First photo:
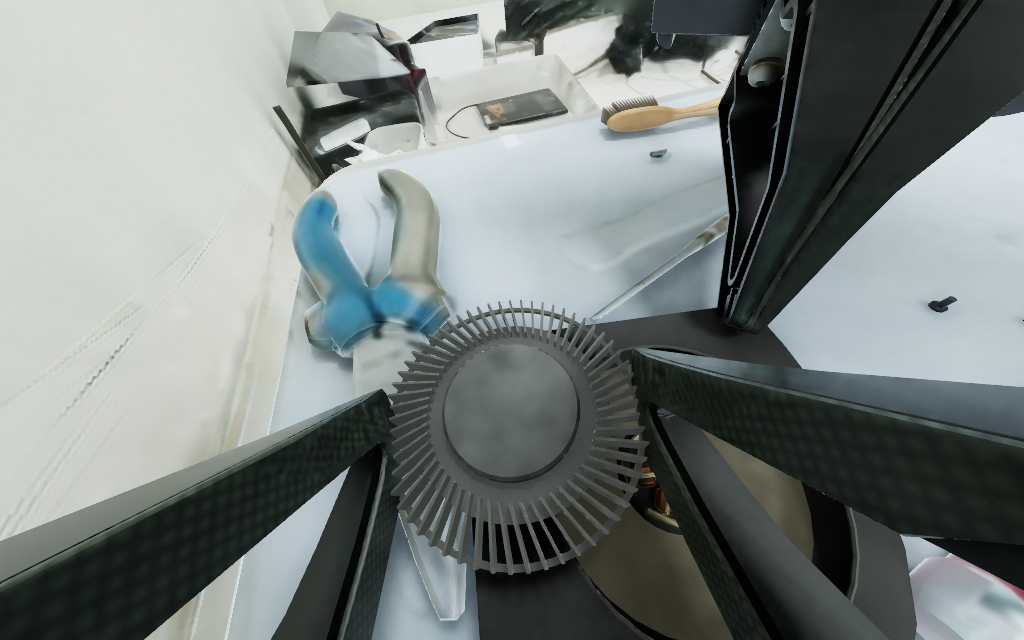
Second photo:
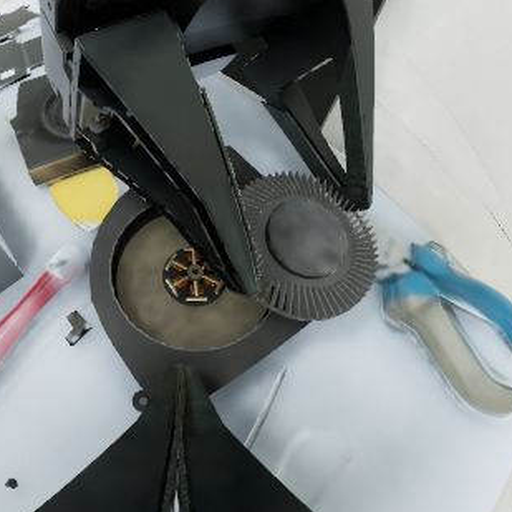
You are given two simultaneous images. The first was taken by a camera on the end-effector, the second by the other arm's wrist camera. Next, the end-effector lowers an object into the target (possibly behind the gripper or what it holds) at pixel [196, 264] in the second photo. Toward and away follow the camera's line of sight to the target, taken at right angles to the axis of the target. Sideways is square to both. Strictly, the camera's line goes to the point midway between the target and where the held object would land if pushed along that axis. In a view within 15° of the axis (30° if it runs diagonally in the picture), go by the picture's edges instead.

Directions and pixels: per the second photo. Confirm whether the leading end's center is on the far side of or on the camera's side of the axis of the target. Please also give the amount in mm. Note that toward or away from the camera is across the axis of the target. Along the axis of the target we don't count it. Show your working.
The second photo: leading end at (304,241), target at (196,264)
The first photo: leading end at (512,410), target at (684,467)
Let g be the gap along the axis, d the offset away from the second photo's camera, and s the offset to the right in the second photo
s ≈ 33.1 mm
In the second photo it looks 11.4 mm out along the axis: 0.43 g + 0.85 d - 0.29 s = 11.4
In the first photo it looks -28.2 mm out along the axis: 0.4 g - 0.85 d - 0.36 s = -28.2
Solving: g = 5.7 mm, d = 21.8 mm
So: Far side, 21.8 mm
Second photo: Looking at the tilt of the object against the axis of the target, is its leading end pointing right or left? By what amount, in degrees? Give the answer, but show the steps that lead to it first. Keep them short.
Leading end at (304,241)
10 mm back along its center line: (313,227)
If it were straight, that would be at (313,227)
The difference has a component of 0.7 px right
At about 2.87 px/mm, that's 0.7 / 2.87 = 0.2 mm
Its rear end leans asin(0.2 / 10) = 1° that way, so its leading end points left
So: Left, 1 deg
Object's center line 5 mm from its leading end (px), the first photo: (509,403)
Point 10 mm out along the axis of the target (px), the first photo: (704,460)
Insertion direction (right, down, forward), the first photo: [0.08, 0.55, 0.83]
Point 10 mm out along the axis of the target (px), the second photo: (197,251)
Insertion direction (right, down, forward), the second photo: [0.01, 0.50, 0.87]
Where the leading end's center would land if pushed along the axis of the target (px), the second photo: (299,249)
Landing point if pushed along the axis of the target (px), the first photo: (513,416)
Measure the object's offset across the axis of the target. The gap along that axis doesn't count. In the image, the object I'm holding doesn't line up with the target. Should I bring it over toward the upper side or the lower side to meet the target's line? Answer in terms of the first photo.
lower
